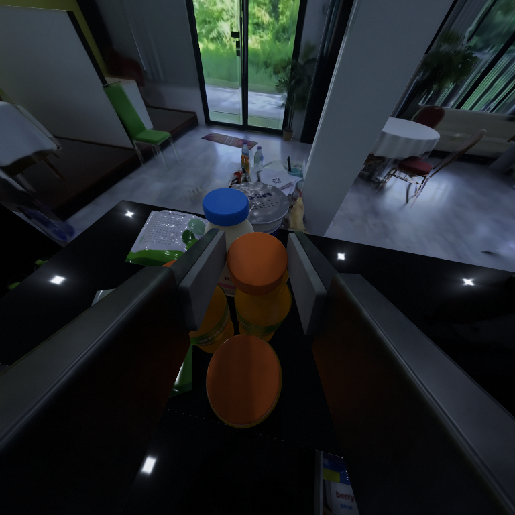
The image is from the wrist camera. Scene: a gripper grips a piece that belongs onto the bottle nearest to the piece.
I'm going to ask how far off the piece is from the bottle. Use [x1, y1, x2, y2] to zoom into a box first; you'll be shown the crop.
[190, 200, 310, 320]
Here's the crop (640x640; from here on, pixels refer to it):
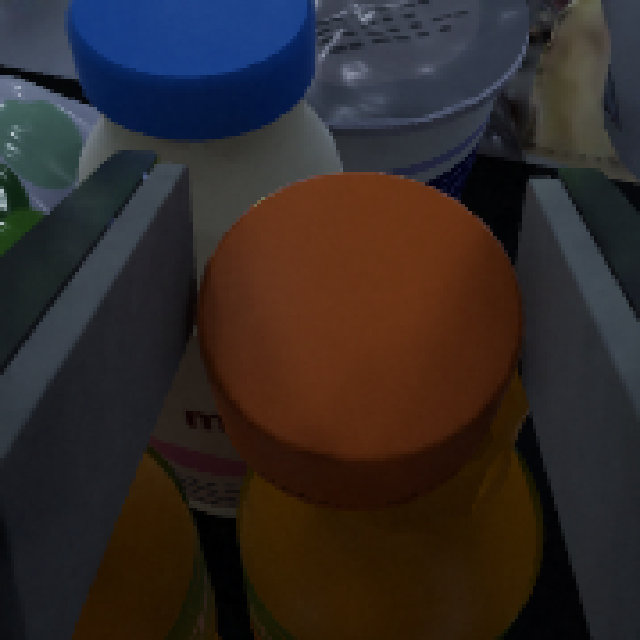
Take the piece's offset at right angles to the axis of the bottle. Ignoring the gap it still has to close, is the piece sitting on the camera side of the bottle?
Yes
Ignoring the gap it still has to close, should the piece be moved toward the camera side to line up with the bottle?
No
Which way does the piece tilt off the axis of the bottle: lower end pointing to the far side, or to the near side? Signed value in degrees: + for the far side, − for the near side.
10
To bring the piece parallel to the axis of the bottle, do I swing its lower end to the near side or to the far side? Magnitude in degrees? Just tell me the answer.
10° to the near side
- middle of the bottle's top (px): (418, 383)
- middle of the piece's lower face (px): (356, 371)
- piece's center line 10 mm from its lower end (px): (359, 334)
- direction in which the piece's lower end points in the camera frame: [-0.03, 0.44, 0.90]
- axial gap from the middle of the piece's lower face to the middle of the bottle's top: 5.1 mm
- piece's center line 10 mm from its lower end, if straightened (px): (361, 320)
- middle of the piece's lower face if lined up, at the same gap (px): (423, 360)
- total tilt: 10°
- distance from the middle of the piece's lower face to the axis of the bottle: 7.9 mm
